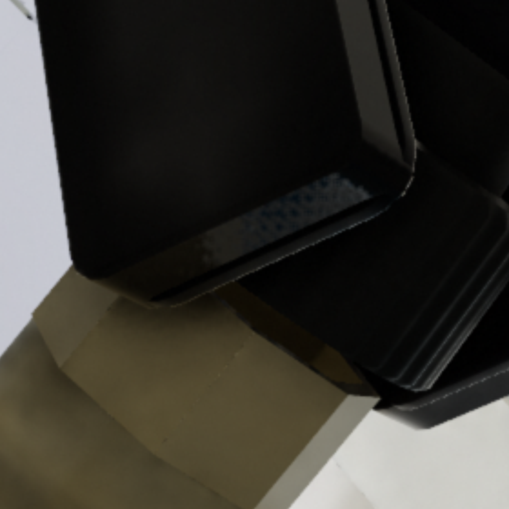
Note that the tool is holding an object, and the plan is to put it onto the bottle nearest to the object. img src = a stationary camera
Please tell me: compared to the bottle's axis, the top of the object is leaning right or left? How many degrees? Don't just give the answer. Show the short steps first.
Lower end at (265, 275)
20 mm back along its center line: (438, 41)
If it were straight, that would be at (450, 50)
The difference has a component of 15.0 px left
At about 14.68 px/mm, that's 15.0 / 14.68 = 1.0 mm
Its top leans asin(1.0 / 20) = 3° that way, so its lower end points right
Final answer: 3° left
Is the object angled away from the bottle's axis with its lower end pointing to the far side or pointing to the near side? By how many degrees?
2° to the near side
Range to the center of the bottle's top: 16.6 cm
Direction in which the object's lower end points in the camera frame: [-0.59, 0.80, 0.00]
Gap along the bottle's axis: 1.8 mm
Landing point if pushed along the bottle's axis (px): (249, 295)
